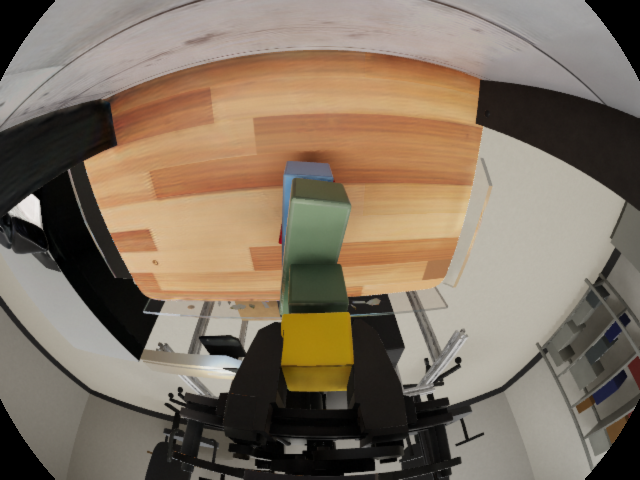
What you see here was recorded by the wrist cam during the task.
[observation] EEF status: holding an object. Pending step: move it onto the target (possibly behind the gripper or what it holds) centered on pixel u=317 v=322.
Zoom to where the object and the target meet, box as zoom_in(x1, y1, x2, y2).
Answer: zoom_in(240, 260, 390, 410)
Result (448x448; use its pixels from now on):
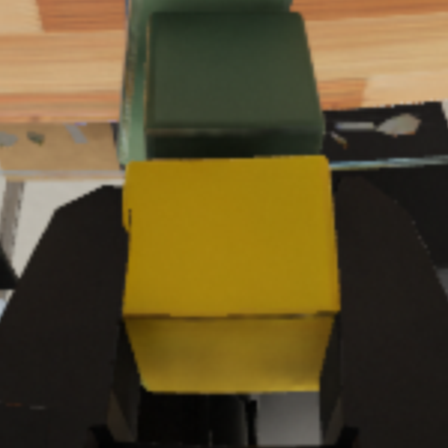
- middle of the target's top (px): [232, 186]
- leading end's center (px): [233, 211]
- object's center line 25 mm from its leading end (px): [230, 353]
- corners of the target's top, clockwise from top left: [142, 128], [328, 126], [306, 231], [150, 234]
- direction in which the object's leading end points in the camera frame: [0.01, -0.57, 0.82]
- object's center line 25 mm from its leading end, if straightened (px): [243, 352]
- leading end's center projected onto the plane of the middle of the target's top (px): [231, 179]
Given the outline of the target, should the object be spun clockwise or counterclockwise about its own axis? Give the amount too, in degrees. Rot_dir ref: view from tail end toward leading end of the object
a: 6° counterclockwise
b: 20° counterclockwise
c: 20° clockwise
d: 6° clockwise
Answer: d
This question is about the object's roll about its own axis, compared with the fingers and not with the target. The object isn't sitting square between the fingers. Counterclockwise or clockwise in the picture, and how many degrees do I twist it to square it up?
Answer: Clockwise, 4°
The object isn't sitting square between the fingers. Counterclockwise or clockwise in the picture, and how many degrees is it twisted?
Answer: Counterclockwise, 4°
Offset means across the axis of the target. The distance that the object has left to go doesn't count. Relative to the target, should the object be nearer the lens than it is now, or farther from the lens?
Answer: Farther
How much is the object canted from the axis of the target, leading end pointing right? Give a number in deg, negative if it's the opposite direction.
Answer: 4
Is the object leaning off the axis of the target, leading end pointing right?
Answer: yes
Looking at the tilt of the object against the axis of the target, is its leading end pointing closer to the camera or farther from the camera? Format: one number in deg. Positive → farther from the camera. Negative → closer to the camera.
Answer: 0
